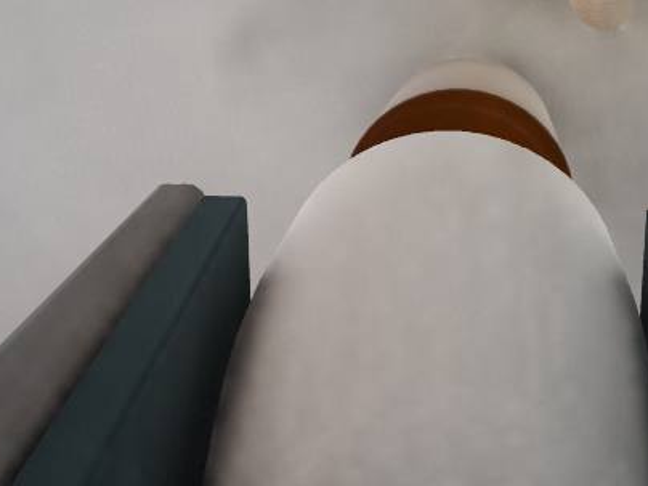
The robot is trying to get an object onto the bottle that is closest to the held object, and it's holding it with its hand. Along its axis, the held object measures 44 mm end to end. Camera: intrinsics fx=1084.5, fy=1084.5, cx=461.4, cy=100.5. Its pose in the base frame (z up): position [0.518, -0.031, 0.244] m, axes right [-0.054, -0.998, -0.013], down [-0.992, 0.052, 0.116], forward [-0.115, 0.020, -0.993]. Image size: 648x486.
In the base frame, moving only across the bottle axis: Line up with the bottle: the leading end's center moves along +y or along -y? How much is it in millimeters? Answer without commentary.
0.2 mm +y

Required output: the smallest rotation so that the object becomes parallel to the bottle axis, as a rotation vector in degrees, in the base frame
[1, 6, 0]

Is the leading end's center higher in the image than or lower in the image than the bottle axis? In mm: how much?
3.6 mm higher

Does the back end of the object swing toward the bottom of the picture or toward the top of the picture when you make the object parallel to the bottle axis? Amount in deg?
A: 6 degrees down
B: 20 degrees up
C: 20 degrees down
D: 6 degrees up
D

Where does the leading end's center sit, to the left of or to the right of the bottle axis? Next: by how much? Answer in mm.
0.0 mm

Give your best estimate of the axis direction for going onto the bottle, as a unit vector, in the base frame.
[0.00, 0.00, -1.00]

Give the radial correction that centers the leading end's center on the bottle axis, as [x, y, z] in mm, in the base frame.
[-3.6, 0.2, 0.0]

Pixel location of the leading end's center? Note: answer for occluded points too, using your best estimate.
(448,295)

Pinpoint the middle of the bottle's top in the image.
(458,210)

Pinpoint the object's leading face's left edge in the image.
(277,294)

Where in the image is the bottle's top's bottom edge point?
(458,320)

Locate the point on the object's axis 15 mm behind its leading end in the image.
(442,377)

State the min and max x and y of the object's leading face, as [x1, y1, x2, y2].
[278, 129, 621, 450]

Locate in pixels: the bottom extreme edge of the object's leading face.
(449,450)

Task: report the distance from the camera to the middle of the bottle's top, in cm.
14.4 cm

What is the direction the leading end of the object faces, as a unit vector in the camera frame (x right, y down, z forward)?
[0.02, -0.22, 0.97]

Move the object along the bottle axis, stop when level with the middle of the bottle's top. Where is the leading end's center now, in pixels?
(458,183)
